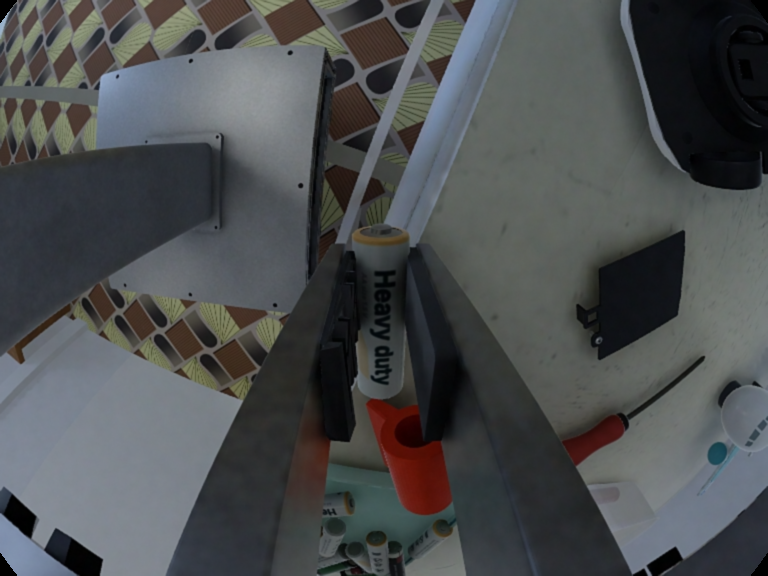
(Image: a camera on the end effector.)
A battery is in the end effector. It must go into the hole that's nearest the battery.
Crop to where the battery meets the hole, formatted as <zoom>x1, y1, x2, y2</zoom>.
<zoom>290, 190, 590, 490</zoom>
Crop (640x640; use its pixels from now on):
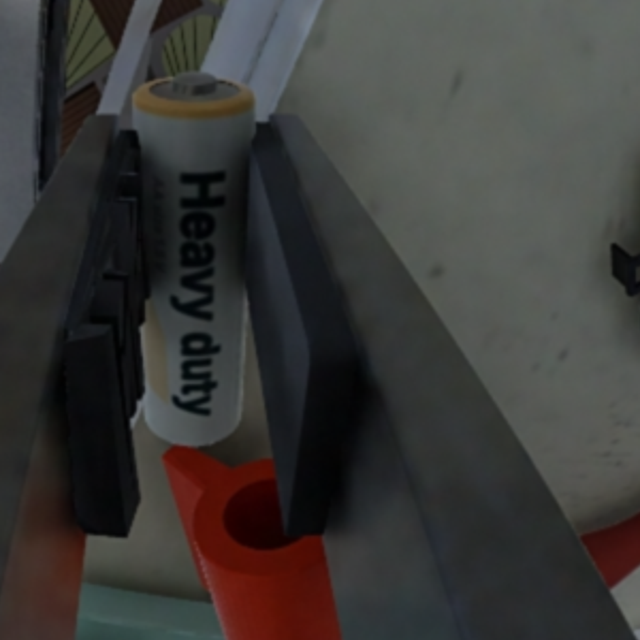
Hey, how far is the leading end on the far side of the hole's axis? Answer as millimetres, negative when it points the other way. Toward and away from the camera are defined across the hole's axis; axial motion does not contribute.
+2.5
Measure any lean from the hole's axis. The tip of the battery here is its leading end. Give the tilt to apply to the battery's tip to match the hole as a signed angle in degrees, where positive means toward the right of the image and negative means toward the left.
+10°
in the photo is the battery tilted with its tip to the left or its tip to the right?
left
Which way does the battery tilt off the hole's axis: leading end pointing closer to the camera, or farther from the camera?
farther
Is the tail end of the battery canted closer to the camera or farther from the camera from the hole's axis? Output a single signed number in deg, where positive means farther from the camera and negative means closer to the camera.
-2
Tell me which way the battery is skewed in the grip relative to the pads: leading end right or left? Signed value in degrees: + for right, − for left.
0
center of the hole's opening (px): (269,512)
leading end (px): (192,416)
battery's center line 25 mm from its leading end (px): (193,271)
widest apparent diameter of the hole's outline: 95 px
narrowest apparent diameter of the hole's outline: 70 px
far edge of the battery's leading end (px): (188,386)
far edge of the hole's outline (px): (261,480)
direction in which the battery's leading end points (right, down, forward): [-0.01, 0.91, 0.42]
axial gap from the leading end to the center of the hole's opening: 22.5 mm
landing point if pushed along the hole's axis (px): (217,512)
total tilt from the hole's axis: 11 degrees
